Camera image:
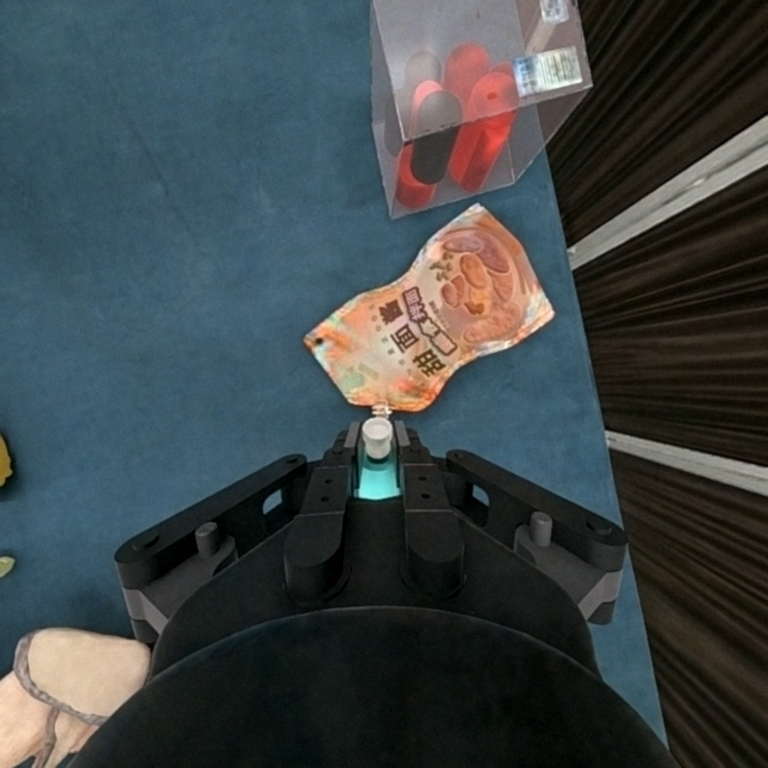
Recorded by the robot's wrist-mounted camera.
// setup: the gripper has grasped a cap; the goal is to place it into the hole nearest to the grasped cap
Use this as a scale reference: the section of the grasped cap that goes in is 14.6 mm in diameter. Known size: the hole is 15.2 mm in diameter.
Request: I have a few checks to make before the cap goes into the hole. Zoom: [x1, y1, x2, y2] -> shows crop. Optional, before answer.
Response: [340, 390, 440, 490]
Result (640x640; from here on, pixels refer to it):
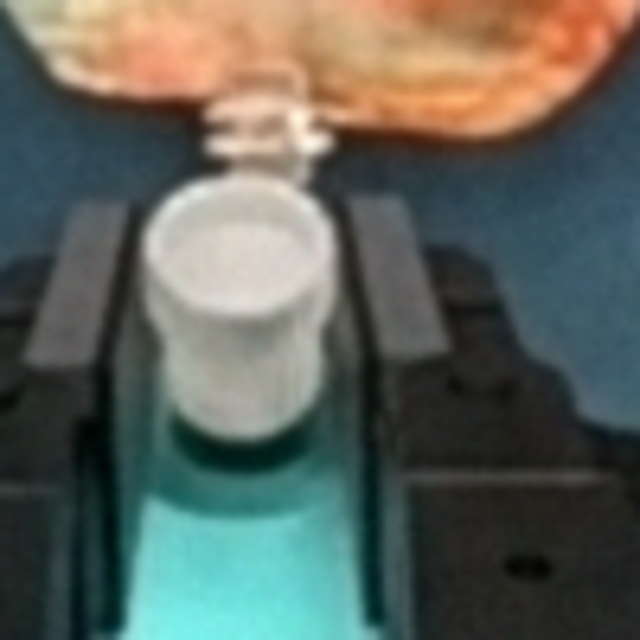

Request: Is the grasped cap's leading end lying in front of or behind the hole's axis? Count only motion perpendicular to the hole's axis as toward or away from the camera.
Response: in front

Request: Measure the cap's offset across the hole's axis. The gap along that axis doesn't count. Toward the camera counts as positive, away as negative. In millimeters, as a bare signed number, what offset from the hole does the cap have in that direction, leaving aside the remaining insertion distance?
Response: 3

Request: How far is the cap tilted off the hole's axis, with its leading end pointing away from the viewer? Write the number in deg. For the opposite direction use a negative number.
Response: 13

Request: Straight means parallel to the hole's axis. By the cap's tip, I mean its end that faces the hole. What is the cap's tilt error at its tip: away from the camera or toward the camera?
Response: The tip is off by 13° away from the camera.
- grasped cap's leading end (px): [243, 376]
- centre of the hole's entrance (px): [244, 423]
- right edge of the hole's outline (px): [321, 420]
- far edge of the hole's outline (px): [243, 373]
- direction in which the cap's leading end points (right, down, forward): [0.01, 0.78, 0.62]
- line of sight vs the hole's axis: 49°
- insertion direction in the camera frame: [0.01, 0.90, 0.43]
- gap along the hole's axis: 8 mm
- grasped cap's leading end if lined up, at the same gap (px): [243, 356]
